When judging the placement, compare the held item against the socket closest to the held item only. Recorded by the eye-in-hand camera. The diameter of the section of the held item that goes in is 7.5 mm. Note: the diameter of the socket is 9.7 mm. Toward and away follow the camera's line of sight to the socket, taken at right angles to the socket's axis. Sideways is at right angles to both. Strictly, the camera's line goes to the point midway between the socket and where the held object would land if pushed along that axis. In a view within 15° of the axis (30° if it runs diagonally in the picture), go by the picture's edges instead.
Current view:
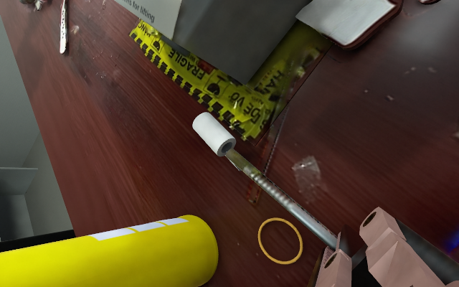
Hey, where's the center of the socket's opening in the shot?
x=226, y=147
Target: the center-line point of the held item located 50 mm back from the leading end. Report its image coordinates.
x=287, y=202
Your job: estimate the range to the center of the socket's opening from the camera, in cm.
16.6 cm
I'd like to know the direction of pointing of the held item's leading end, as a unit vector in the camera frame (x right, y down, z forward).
[-0.71, -0.59, 0.39]
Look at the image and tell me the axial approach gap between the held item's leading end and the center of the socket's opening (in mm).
4.0 mm
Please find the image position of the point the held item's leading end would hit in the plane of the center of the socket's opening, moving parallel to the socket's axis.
x=225, y=148
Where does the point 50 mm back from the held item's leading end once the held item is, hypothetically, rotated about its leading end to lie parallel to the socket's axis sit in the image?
x=281, y=207
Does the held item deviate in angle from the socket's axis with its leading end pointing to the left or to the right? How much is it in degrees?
Left, 6 deg
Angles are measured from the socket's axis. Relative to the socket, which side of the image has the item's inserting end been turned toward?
Left
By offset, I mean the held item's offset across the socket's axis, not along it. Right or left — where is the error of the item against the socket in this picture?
Left
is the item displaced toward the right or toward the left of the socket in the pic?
toward the left
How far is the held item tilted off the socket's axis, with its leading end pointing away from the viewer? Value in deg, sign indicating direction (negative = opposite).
-5
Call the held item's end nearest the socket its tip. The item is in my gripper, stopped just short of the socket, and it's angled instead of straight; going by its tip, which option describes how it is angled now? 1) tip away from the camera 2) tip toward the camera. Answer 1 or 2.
2
